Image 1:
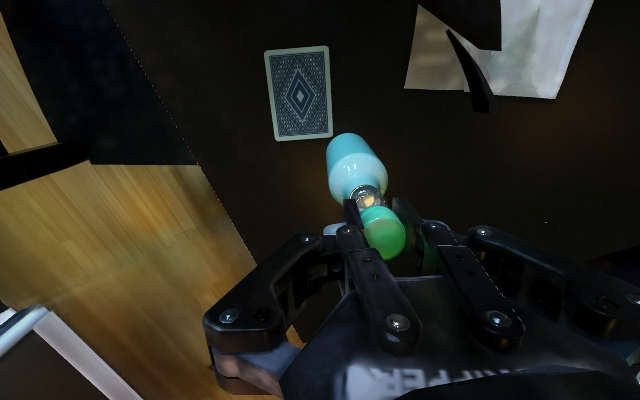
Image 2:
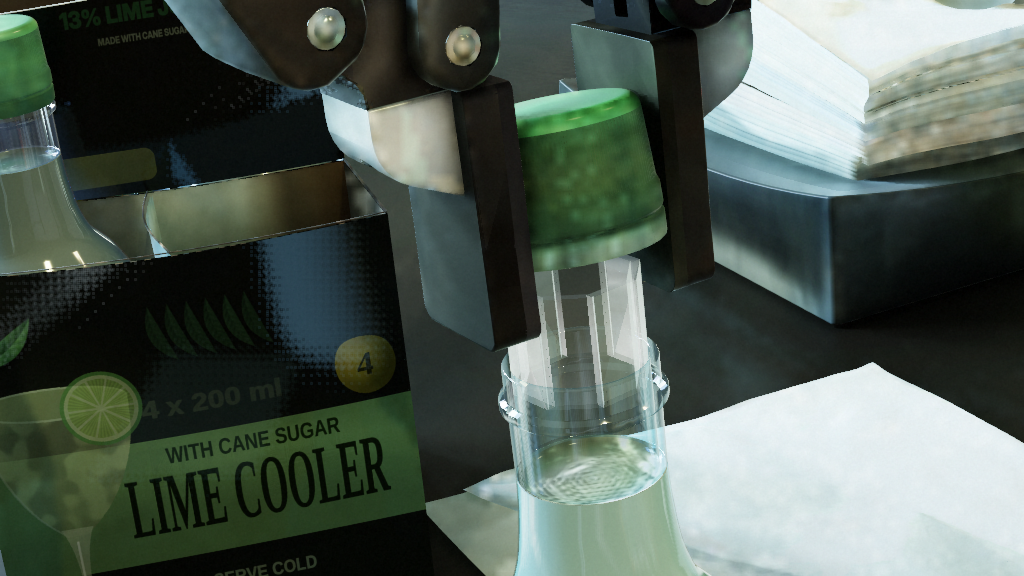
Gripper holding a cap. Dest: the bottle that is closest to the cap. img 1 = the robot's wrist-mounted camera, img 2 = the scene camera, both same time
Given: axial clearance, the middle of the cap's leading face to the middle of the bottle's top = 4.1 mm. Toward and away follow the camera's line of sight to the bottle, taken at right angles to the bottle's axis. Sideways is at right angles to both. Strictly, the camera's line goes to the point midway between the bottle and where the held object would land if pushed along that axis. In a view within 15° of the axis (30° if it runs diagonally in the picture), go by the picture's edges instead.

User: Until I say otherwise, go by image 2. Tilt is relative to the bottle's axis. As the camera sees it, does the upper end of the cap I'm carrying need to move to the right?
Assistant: Yes
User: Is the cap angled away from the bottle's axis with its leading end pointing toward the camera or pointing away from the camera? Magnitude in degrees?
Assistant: 8.6° toward
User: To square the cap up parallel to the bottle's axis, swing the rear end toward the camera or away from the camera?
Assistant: Toward
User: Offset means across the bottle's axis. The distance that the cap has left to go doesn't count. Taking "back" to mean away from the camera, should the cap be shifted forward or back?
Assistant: back
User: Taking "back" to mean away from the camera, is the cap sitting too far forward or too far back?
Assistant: too far forward
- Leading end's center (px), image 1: (375, 226)
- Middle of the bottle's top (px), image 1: (373, 220)
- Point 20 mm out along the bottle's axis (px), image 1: (380, 238)
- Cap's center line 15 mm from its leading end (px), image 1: (381, 235)
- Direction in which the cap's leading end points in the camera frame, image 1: [0.00, -0.23, 0.97]
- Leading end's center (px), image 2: (578, 247)
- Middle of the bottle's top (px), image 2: (570, 273)
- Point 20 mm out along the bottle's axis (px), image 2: (556, 139)
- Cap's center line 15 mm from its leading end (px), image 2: (558, 144)
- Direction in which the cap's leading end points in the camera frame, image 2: [0.19, 0.96, 0.22]
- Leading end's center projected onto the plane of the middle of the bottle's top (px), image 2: (581, 274)
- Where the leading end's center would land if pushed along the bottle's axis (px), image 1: (374, 223)
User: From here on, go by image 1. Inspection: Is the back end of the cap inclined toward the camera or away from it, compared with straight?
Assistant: The back end is inclined 9.2° toward the camera.
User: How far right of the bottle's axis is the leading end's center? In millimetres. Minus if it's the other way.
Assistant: 0
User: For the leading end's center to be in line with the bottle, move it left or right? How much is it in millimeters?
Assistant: 0 mm
